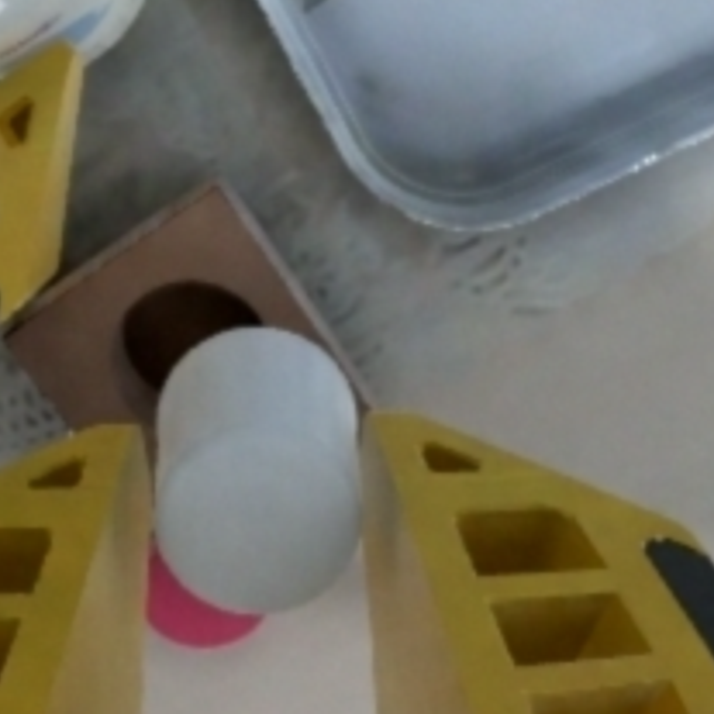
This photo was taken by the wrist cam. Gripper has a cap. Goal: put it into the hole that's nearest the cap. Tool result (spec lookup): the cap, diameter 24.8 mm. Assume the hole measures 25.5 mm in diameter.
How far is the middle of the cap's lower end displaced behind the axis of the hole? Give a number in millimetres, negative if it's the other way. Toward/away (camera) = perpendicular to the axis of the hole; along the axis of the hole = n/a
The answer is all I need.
-1.0
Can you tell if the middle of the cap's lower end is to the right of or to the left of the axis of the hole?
Right
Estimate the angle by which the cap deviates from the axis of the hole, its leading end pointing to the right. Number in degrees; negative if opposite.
1
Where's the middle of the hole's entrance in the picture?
[190, 360]
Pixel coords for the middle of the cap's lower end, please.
[256, 423]
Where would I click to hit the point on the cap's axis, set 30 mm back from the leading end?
[258, 527]
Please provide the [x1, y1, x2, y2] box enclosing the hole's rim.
[110, 281, 271, 436]
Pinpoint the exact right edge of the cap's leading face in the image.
[355, 427]
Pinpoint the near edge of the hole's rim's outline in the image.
[192, 280]
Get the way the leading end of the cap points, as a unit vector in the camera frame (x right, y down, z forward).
[-0.02, -0.29, 0.96]
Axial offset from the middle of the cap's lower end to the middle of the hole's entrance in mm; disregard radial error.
30.6 mm
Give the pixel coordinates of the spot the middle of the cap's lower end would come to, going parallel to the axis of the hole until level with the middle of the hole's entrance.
[251, 356]
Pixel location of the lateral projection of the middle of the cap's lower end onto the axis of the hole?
[180, 428]
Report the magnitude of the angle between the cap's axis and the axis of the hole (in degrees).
2 degrees
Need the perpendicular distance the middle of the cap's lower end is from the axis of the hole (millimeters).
9.5 mm
